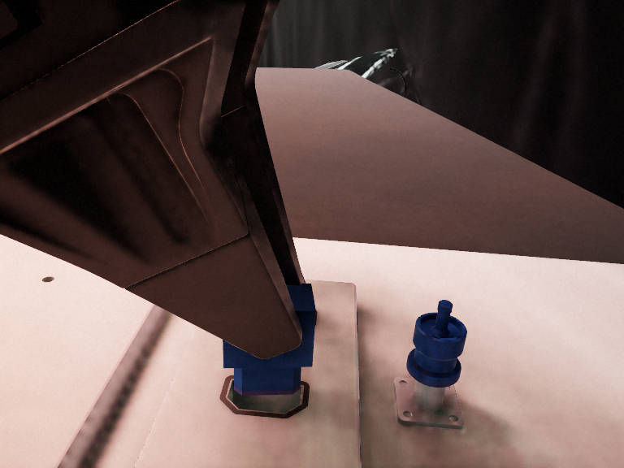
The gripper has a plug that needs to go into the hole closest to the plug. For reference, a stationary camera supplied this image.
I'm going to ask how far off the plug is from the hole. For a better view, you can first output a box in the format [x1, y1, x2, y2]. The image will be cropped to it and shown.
[170, 308, 330, 468]
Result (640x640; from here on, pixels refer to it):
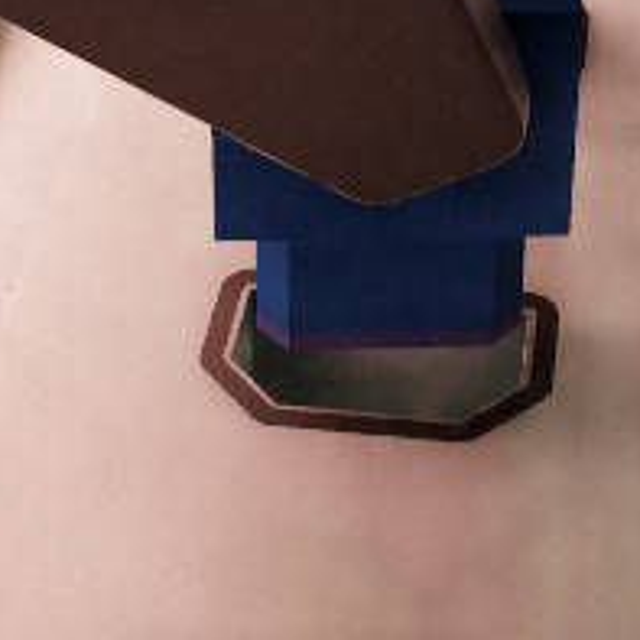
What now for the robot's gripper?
It's lined up and straight, so guide it straight in.
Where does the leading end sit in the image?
(389, 304)
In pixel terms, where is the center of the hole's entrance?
(379, 353)
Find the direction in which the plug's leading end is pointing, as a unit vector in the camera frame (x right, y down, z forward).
[-0.05, 0.90, 0.43]
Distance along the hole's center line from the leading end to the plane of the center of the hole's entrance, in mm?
3.7 mm
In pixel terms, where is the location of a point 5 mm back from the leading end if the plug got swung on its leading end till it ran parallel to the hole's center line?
(391, 242)
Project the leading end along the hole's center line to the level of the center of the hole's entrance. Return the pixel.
(388, 348)
